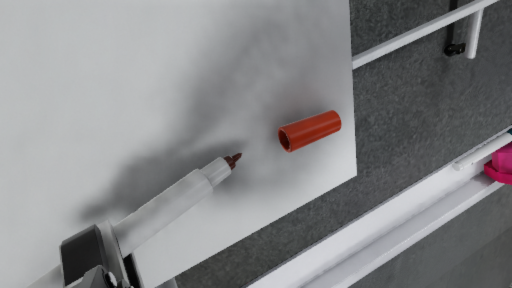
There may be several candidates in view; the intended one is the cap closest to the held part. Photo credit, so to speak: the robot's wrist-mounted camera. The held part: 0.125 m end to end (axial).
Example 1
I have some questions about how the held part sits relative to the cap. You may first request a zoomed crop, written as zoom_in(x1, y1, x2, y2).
zoom_in(180, 90, 310, 220)
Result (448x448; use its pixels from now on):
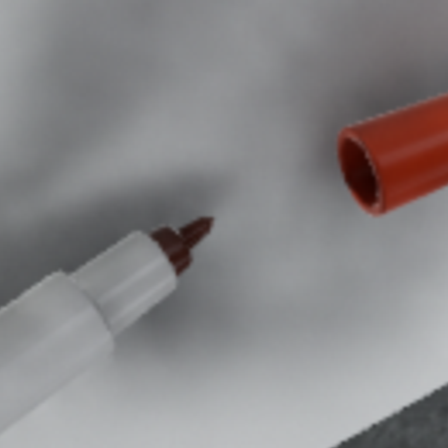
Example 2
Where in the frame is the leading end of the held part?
(214, 217)
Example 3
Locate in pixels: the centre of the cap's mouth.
(359, 172)
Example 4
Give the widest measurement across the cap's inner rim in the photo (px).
70
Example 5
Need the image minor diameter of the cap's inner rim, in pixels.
26
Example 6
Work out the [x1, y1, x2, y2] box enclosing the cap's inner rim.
[341, 139, 377, 205]
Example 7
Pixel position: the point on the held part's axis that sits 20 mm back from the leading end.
(117, 287)
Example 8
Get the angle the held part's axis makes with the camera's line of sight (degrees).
69
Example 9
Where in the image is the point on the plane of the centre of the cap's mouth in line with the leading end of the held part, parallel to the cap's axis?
(356, 162)
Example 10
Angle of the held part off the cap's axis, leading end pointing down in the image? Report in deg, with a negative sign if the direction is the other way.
-14
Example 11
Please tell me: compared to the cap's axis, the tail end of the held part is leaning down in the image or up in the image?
Down
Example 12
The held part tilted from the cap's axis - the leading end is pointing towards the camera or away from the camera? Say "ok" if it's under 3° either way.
Away
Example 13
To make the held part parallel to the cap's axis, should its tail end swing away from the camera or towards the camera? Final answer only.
Away
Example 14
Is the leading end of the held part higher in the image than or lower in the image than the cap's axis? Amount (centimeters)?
0.17 cm higher
